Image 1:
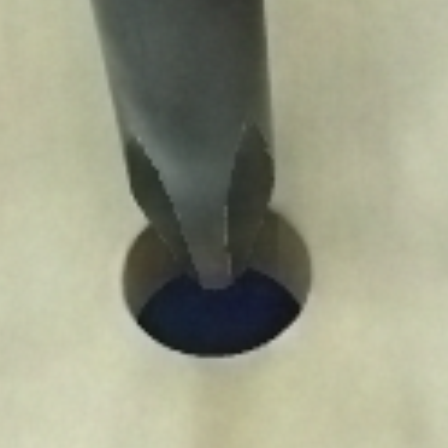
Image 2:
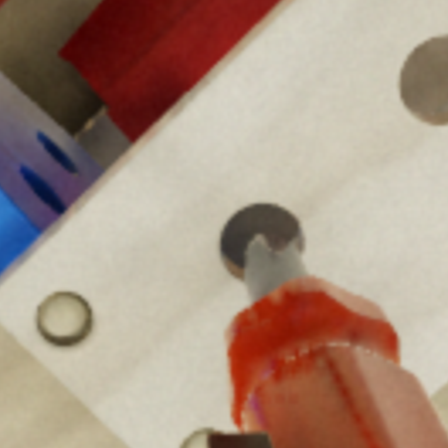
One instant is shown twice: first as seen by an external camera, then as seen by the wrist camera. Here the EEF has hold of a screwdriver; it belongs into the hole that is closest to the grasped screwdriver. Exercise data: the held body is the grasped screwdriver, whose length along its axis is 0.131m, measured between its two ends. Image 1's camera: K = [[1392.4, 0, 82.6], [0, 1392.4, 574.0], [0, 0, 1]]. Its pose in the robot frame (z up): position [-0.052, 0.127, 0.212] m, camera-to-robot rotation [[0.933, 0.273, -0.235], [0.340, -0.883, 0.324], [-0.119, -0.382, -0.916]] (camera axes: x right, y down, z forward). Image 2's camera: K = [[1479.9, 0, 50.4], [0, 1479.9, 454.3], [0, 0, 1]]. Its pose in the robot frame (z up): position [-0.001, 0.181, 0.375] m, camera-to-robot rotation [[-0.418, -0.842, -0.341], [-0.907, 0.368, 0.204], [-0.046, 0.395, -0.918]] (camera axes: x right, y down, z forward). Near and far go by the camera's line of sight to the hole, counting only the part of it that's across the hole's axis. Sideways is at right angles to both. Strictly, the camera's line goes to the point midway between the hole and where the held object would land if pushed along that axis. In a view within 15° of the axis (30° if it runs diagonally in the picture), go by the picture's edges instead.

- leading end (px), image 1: [217, 269]
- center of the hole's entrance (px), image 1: [216, 274]
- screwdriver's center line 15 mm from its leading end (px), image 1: [198, 140]
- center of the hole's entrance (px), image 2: [262, 244]
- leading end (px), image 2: [263, 244]
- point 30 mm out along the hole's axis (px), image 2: [278, 295]
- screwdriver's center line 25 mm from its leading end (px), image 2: [281, 293]
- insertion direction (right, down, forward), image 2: [0.05, -0.39, 0.92]
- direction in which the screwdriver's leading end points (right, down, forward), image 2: [0.01, -0.44, 0.90]
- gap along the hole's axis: 1.1 mm
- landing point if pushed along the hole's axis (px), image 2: [262, 243]
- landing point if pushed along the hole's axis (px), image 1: [217, 276]
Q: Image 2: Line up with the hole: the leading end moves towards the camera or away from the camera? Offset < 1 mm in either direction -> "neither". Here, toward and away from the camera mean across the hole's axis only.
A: neither
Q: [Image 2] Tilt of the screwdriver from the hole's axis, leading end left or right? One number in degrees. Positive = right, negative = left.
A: -1
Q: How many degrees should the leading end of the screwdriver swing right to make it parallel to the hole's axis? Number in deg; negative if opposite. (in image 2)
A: +1
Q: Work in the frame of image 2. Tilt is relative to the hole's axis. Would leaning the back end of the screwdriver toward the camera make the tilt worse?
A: No
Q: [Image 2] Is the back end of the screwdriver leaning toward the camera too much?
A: No
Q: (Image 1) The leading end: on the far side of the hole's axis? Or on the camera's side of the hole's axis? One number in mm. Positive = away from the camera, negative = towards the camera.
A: -0.3
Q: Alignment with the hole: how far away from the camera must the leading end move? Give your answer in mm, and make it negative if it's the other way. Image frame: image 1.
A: +0.3
